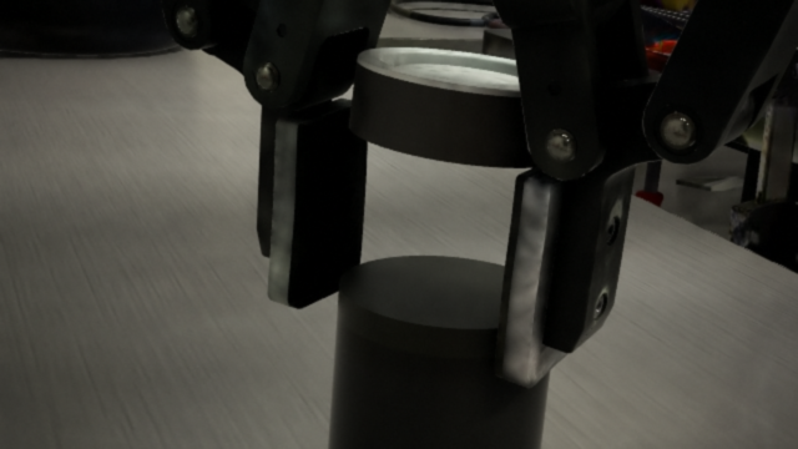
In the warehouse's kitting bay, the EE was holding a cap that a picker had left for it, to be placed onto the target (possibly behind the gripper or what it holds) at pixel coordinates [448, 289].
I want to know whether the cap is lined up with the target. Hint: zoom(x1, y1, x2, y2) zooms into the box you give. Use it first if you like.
zoom(210, 20, 580, 390)
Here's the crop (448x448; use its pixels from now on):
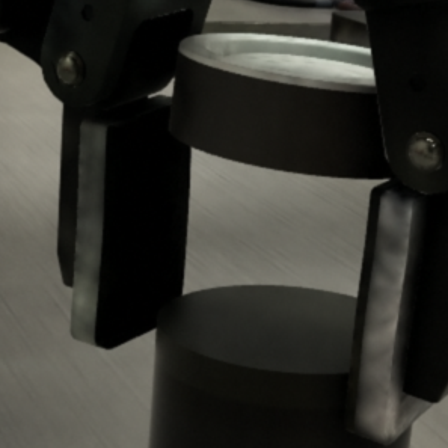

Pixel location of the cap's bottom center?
(302, 143)

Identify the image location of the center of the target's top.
(289, 325)

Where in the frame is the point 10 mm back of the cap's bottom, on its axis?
(312, 77)

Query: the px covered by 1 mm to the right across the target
6.6

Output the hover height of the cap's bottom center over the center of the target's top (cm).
2.7 cm

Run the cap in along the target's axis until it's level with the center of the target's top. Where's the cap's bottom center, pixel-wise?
(288, 315)

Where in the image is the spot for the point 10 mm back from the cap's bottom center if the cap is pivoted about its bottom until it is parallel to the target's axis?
(308, 77)

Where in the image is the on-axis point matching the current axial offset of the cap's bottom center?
(304, 150)

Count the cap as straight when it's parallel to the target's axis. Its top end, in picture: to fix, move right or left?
left

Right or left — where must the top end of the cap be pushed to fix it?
It must be pushed to the left.

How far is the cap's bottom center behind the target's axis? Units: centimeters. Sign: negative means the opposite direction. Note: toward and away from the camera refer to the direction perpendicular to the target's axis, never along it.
0.5

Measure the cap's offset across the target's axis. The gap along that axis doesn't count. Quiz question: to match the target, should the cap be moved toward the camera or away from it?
Toward it
